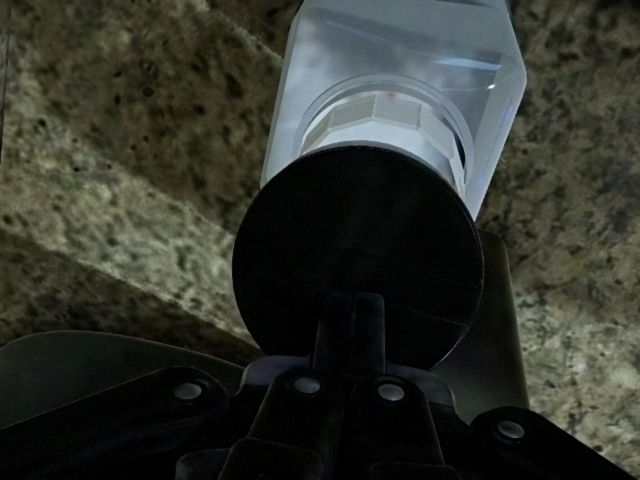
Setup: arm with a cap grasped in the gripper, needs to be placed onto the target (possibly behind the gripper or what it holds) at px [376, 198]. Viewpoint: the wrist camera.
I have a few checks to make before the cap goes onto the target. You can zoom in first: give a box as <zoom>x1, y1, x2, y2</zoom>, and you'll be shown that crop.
<zoom>190, 0, 560, 370</zoom>
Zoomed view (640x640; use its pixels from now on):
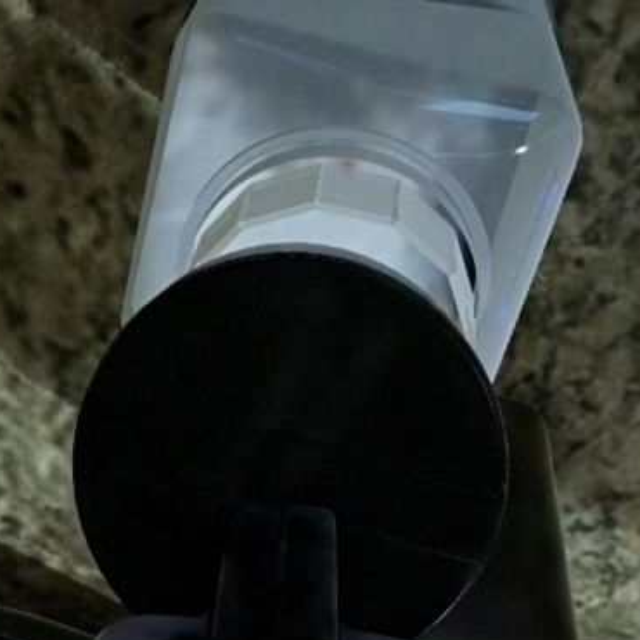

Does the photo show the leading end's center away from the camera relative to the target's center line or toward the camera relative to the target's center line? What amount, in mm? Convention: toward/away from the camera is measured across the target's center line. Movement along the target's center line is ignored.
1.9 mm toward

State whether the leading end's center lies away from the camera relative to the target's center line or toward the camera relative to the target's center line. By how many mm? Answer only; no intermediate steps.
1.9 mm toward

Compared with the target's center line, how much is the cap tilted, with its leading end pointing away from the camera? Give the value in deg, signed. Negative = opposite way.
20

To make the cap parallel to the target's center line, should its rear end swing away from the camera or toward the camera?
Away

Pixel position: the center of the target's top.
(322, 343)

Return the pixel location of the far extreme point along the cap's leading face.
(262, 624)

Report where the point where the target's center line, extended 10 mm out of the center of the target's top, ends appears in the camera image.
(317, 372)

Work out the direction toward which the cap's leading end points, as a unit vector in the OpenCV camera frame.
[0.08, -0.19, 0.98]

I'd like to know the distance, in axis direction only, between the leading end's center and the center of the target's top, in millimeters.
33.5

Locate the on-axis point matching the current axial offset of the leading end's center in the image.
(305, 453)

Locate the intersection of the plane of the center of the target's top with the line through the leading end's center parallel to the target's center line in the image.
(310, 330)
